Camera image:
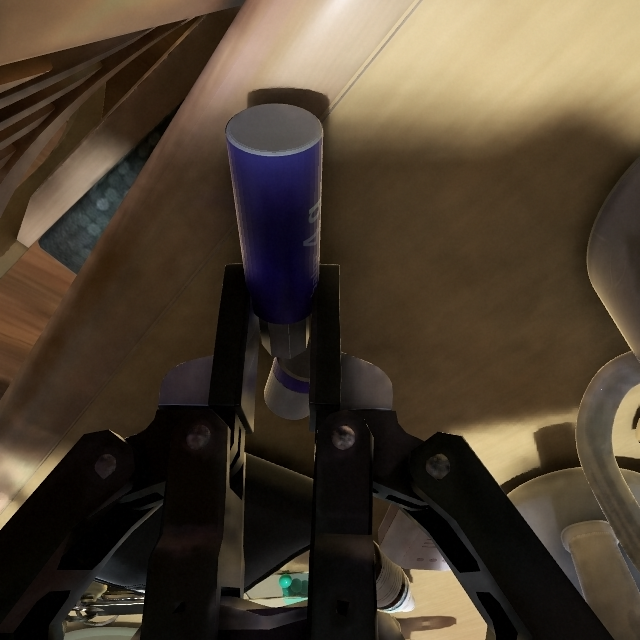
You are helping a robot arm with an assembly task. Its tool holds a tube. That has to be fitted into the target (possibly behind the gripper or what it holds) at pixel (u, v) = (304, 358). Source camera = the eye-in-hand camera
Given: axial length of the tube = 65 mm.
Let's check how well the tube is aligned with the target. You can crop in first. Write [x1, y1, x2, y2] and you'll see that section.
[190, 200, 410, 420]
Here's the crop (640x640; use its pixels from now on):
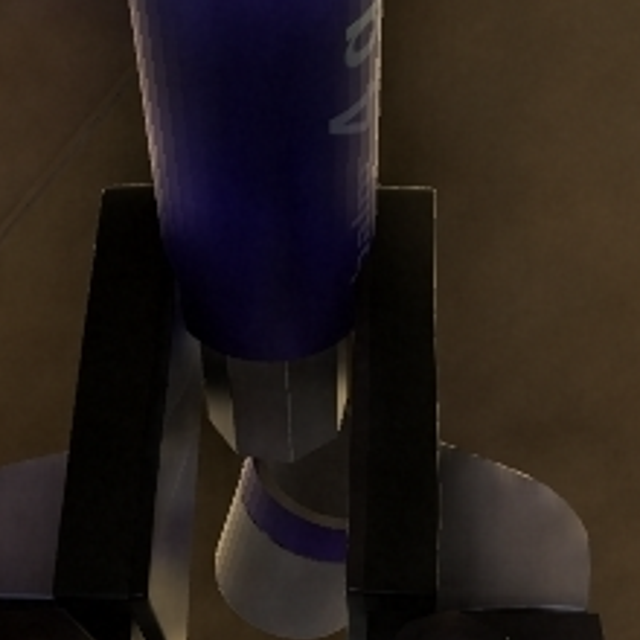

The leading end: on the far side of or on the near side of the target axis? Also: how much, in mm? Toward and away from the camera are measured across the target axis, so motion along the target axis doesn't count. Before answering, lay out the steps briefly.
Leading end at (278, 406), target at (334, 462)
Gap along the axis ≈ 10.1 mm
Pushed straight in, it lands at (255, 473)
Its miss has a component of 37.1 px to the near side
Scale that way ≈ 7.03 px/mm
Offset = 37.1 / 7.03 = 5.3 mm
Answer: Near side, 5.3 mm

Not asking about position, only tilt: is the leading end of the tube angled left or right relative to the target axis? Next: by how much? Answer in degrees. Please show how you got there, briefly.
Leading end at (278, 406)
30 mm back along its center line: (268, 185)
If it were straight, that would be at (360, 165)
The difference has a component of 77.9 px left
At about 12.09 px/mm, that's 77.9 / 12.09 = 6.4 mm
Its back end leans asin(6.4 / 30) = 12° that way, so its leading end points right
Answer: Right, 12°

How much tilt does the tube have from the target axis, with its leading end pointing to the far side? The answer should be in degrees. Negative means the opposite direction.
11
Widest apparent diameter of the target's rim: 143 px
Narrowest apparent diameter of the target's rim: 103 px
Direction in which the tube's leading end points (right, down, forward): [-0.03, 0.63, 0.77]
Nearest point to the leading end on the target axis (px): (360, 397)
